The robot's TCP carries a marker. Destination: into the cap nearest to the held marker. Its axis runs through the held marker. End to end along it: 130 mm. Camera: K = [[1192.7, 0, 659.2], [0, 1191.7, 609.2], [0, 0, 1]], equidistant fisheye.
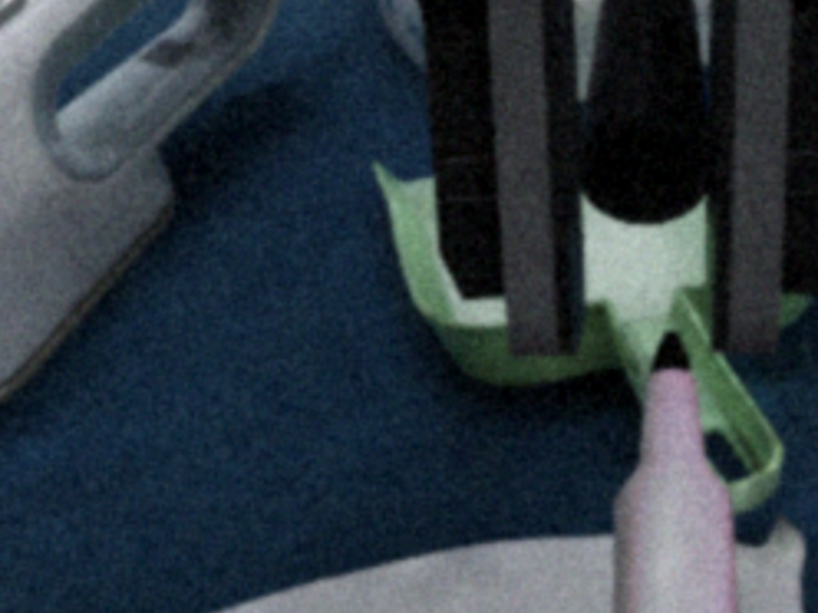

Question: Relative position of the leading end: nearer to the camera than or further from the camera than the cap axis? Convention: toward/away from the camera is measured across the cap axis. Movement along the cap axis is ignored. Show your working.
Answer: Leading end at x=670, y=334, cap at x=644, y=172
Gap along the axis ≈ 22.4 mm
Pushed straight in, it lands at x=669, y=212
Its miss has a component of 39.2 px further from the camera
Scale that way ≈ 6.83 px/mm
Offset = 39.2 / 6.83 = 5.7 mm
=> Further
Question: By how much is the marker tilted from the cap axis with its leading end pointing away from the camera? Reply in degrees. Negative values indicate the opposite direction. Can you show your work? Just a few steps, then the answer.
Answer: If it were straight, the marker would be seen about 42° from end-on
It's seen about 56° from end-on
Its tail end leans 56 - 42 = 14° further from the camera, so its leading end points nearer to the camera
=> -14
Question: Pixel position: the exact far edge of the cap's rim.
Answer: x=644, y=215
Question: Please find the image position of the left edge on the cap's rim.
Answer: x=591, y=173
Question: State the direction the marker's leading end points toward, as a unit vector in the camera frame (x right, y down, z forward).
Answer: [-0.01, -0.93, 0.35]
